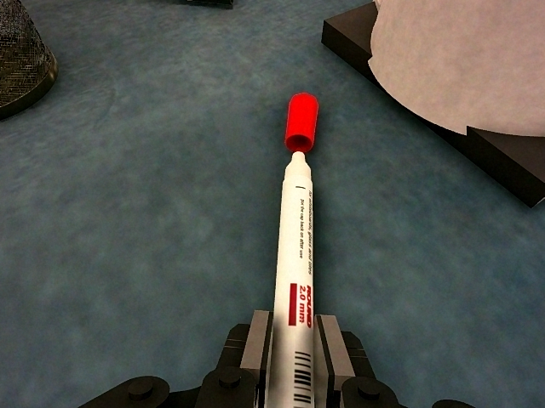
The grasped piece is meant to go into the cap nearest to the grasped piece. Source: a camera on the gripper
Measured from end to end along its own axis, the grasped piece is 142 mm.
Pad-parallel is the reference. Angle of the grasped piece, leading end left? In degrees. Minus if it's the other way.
0
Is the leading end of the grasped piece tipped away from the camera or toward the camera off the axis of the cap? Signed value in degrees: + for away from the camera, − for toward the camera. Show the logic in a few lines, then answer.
If it were straight, the grasped piece would be seen about 47° from end-on
It's seen about 42° from end-on
Its tail end leans 47 - 42 = 5° toward the camera, so its leading end points away from the camera
So: +5
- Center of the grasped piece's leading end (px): (298, 148)
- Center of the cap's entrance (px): (299, 143)
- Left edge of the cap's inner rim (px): (286, 142)
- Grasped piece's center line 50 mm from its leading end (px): (296, 224)
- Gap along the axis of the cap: 3.5 mm
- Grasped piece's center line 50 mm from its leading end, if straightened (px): (288, 229)
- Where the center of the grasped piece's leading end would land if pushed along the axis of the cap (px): (299, 143)
